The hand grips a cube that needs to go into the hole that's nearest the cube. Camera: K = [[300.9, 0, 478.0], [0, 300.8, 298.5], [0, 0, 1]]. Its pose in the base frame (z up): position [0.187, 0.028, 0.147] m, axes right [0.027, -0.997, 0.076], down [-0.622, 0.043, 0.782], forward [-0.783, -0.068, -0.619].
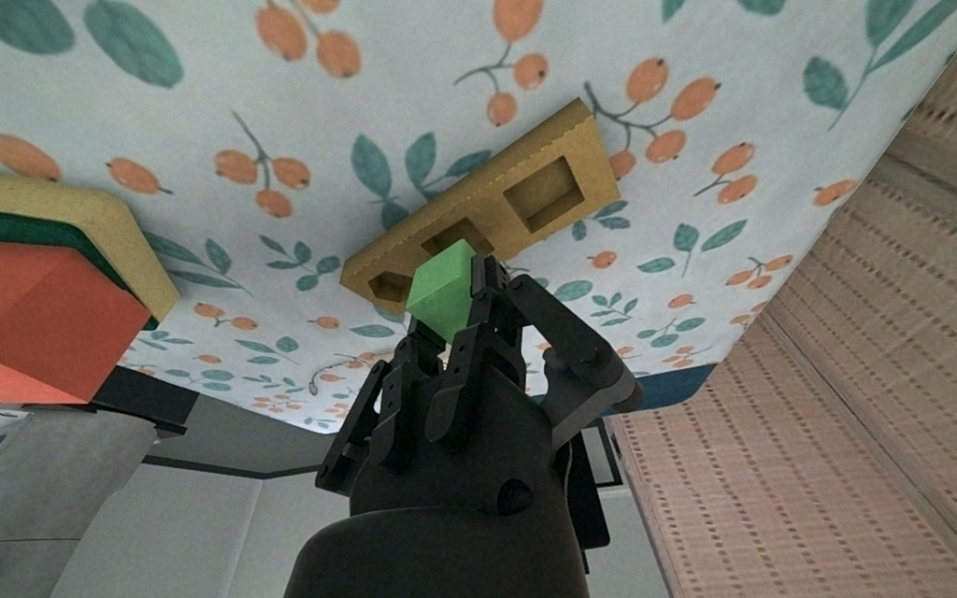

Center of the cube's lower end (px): [457, 274]
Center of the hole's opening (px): [459, 248]
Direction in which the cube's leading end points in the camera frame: [-0.01, -0.64, 0.77]
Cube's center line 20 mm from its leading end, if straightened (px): [458, 299]
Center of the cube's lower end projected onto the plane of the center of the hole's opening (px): [456, 245]
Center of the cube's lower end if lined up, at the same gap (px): [461, 277]

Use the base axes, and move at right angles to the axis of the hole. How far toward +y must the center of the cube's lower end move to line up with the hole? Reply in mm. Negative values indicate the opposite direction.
-2.2

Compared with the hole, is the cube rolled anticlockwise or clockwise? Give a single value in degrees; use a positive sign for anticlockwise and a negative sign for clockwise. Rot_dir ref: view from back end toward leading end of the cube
+1.6

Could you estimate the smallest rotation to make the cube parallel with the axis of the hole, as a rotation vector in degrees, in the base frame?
[4, -12, 0]

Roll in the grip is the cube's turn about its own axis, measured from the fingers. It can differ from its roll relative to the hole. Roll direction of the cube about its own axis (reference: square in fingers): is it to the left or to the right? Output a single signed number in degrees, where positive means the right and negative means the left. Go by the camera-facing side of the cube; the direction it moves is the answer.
+1.7

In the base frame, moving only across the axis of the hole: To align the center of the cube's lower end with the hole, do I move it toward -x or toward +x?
-x

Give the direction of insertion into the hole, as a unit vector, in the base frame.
[0.00, 0.00, -1.00]

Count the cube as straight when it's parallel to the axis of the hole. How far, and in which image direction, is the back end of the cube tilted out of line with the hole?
4.0° to the left

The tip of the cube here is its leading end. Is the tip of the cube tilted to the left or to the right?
The tip is tilted to the right.

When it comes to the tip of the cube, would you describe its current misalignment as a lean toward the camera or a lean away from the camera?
Away

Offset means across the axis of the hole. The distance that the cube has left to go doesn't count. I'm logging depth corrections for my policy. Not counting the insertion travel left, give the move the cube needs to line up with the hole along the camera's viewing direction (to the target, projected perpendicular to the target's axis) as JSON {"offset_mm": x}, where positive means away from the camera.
{"offset_mm": 2.8}

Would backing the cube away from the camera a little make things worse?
No
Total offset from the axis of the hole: 3.5 mm
